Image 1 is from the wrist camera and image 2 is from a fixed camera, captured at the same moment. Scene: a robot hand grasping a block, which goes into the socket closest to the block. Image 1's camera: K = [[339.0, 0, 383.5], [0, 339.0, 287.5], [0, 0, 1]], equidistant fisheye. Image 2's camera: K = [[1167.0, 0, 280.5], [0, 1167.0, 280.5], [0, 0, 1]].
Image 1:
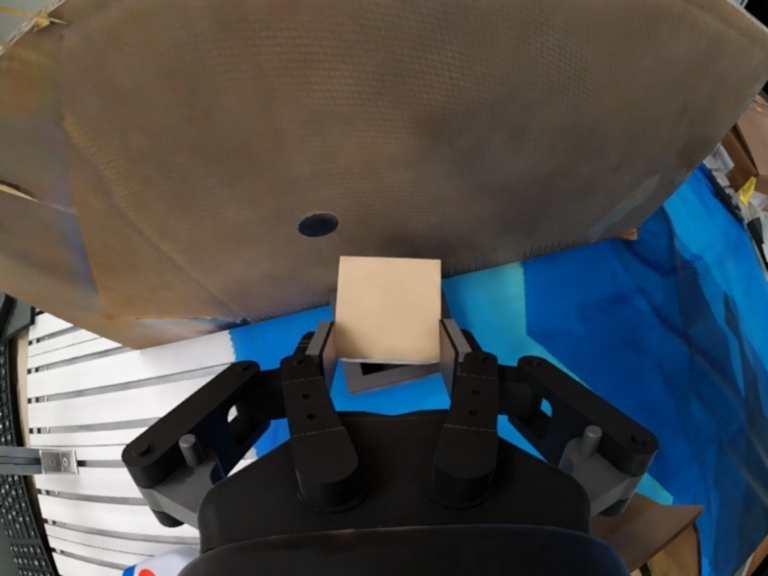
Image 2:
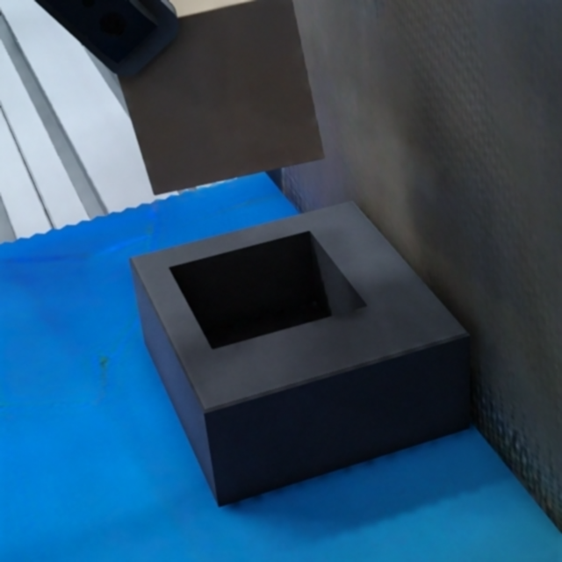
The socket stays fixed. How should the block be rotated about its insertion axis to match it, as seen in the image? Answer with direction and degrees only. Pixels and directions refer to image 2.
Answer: counterclockwise 15.4 degrees
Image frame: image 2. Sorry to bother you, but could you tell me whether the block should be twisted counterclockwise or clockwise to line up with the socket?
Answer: Counterclockwise
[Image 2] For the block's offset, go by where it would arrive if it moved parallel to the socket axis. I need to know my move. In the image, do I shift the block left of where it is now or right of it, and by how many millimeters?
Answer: Right of it, 4 mm
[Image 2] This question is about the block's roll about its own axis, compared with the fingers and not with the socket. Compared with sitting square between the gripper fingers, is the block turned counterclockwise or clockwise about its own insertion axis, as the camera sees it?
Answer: Clockwise
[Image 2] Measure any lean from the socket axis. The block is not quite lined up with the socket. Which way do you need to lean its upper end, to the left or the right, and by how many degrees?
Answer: To the right, 6.8°
